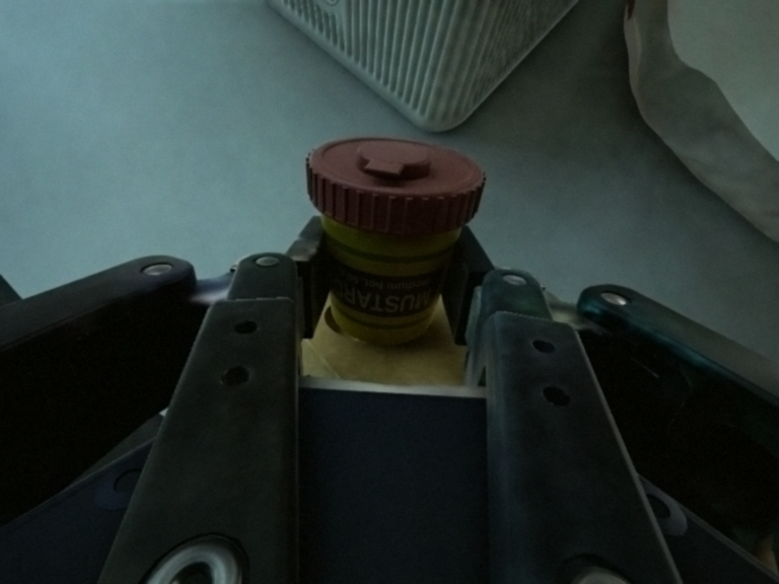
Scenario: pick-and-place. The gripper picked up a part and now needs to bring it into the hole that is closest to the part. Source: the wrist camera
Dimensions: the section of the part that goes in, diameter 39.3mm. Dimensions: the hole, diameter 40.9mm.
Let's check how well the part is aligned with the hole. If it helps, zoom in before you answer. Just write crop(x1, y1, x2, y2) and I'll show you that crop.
crop(200, 80, 570, 450)
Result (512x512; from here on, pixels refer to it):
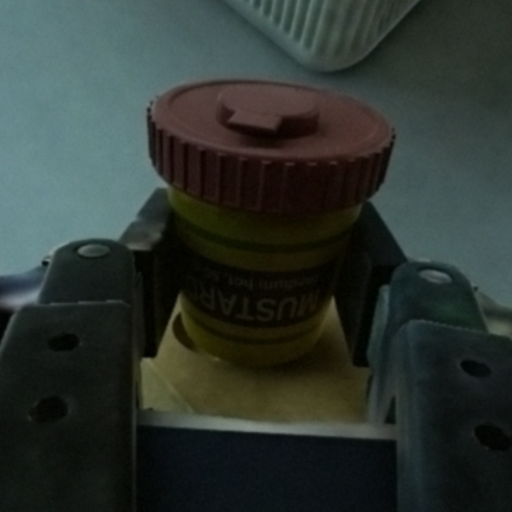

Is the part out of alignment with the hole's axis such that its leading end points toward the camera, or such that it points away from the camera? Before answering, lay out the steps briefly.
If it were straight, the part would be seen about 63° from end-on
It's seen about 49° from end-on
Its tail end leans 63 - 49 = 14° toward the camera, so its leading end points away from the camera
Answer: away

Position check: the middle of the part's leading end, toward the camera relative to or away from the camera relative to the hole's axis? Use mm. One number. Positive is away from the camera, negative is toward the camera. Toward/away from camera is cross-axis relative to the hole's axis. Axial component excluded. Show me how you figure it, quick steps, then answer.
Leading end at (252, 316), hole at (244, 325)
Gap along the axis ≈ 6.3 mm
Pushed straight in, it lands at (251, 337)
Its miss has a component of 10.9 px toward the camera
Scale that way ≈ 1.69 px/mm
Offset = 10.9 / 1.69 = 6.4 mm
Answer: -6.4

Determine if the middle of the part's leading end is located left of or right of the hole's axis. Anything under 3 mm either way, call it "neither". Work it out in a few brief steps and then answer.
Leading end at (252, 316), hole at (244, 325)
Gap along the axis ≈ 6.3 mm
Pushed straight in, it lands at (251, 337)
Its miss has a component of 7.5 px right
Scale that way ≈ 3.55 px/mm
Offset = 7.5 / 3.55 = 2.1 mm
Answer: neither

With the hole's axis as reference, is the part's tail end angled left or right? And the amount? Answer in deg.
right, 1 deg
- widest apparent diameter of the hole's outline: 143 px
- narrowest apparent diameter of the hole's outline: 67 px
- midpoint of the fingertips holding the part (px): (260, 235)
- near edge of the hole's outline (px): (241, 364)
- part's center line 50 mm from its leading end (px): (271, 132)
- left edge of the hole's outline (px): (173, 320)
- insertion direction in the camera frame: [-0.07, 0.91, 0.40]
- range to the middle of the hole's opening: 13.5 cm
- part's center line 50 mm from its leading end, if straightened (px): (267, 119)
